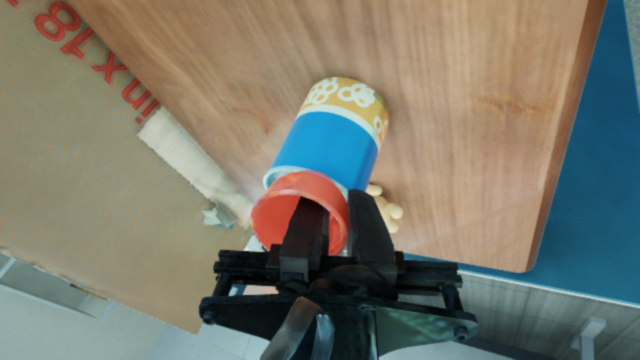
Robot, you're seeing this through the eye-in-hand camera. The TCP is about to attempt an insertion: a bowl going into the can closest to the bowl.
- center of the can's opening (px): [310, 200]
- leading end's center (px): [313, 190]
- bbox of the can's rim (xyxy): [266, 171, 355, 224]
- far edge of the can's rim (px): [302, 216]
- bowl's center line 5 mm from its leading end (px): [311, 196]
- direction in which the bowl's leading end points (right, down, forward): [0.22, -0.57, 0.79]
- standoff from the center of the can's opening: 7.9 mm
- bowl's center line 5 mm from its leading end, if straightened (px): [310, 198]
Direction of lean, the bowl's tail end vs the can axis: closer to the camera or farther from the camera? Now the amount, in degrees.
23.5° closer
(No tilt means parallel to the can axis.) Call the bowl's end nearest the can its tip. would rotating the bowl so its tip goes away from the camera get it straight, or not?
no
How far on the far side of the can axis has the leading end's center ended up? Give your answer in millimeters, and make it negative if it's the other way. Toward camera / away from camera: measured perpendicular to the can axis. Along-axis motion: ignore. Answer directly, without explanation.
-29.4
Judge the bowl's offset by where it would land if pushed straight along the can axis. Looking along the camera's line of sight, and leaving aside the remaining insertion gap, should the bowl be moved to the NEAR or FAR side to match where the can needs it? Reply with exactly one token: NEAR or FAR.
FAR
